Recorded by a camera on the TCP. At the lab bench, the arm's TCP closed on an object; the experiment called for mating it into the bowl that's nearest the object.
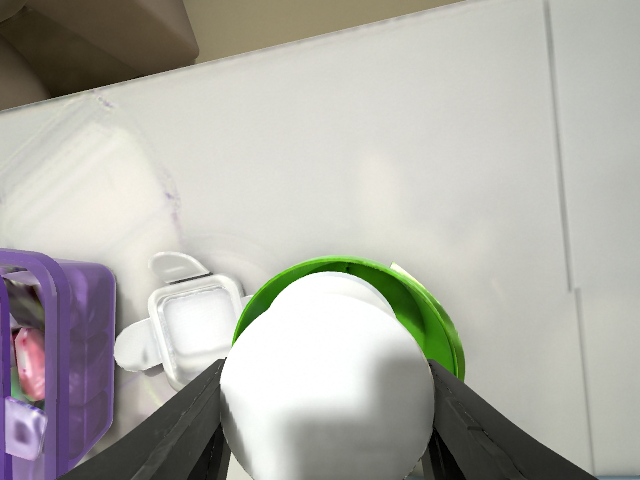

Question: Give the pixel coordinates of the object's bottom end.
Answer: (330, 339)

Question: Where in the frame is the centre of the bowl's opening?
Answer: (337, 371)

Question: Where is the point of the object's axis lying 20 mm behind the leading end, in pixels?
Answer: (328, 360)

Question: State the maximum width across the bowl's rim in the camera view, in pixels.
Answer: 226

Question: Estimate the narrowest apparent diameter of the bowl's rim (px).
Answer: 208

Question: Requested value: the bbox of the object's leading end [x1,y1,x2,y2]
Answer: [262, 271, 399, 407]

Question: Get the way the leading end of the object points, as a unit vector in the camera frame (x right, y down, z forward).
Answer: [0.05, -0.02, 1.00]

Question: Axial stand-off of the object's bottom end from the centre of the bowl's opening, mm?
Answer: 25 mm

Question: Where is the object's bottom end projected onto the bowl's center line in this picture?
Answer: (327, 402)

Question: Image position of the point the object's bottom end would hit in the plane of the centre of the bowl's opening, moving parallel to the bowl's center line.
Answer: (339, 318)

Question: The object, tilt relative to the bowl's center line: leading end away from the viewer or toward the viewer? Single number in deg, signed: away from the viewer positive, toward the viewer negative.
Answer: 5.6

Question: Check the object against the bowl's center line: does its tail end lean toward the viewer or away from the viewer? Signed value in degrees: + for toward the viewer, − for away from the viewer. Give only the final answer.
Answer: 5.6

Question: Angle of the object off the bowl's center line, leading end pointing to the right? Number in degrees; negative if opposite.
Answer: -6.1

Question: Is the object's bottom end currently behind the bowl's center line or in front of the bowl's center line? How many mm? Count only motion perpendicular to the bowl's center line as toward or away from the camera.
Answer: 23 mm in front

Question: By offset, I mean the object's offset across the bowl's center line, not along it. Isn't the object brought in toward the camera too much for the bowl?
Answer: Yes
